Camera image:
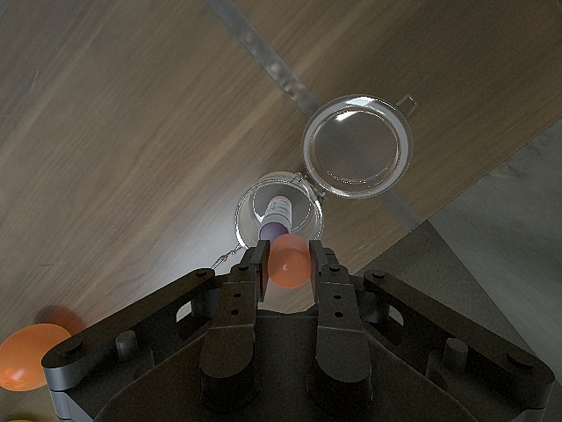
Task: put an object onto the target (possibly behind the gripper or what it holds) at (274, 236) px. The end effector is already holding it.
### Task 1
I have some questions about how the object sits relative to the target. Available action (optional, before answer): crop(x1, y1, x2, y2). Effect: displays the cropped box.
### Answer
crop(210, 190, 330, 310)
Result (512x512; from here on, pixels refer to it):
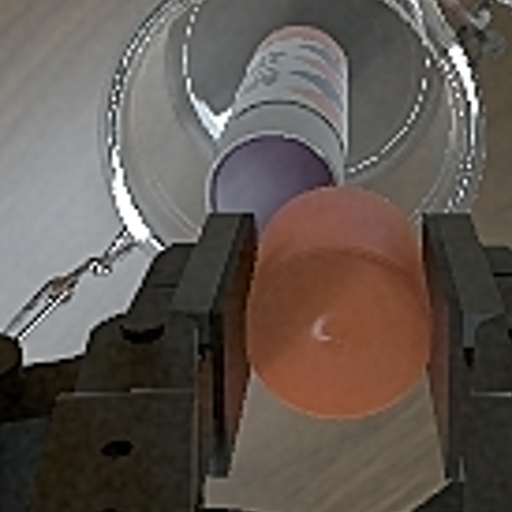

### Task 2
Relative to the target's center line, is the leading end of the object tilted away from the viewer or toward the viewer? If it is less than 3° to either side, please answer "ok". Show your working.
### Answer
Leading end at (339, 264)
20 mm back along its center line: (338, 322)
If it were straight, that would be at (338, 321)
The difference has a component of 0.6 px away from the viewer
At about 6.34 px/mm, that's 0.6 / 6.34 = 0.1 mm
Its tail end leans asin(0.1 / 20) = 0° that way
=> ok

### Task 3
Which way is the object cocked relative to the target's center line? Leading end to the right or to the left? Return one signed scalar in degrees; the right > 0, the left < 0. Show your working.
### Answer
Leading end at (339, 264)
20 mm back along its center line: (338, 322)
If it were straight, that would be at (338, 321)
The difference has a component of 0.1 px to the left
At about 6.95 px/mm, that's 0.1 / 6.95 = 0.0 mm
Its tail end leans asin(0.0 / 20) = 0° that way
=> 0

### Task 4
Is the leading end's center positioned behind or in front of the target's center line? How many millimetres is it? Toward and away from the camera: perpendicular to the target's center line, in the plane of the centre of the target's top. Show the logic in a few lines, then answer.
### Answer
Leading end at (339, 264), target at (273, 196)
Gap along the axis ≈ 18.8 mm
Pushed straight on, it lands at (340, 221)
Its miss has a component of 16.7 px away from the viewer
Scale that way ≈ 5.19 px/mm
Offset = 16.7 / 5.19 = 3.2 mm
=> Behind, 3.2 mm

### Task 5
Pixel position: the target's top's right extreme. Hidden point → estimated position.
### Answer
(342, 204)

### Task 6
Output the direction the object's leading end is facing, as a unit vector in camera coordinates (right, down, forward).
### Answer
[0.05, -0.25, 0.97]

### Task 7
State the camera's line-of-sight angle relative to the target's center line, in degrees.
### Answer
21°
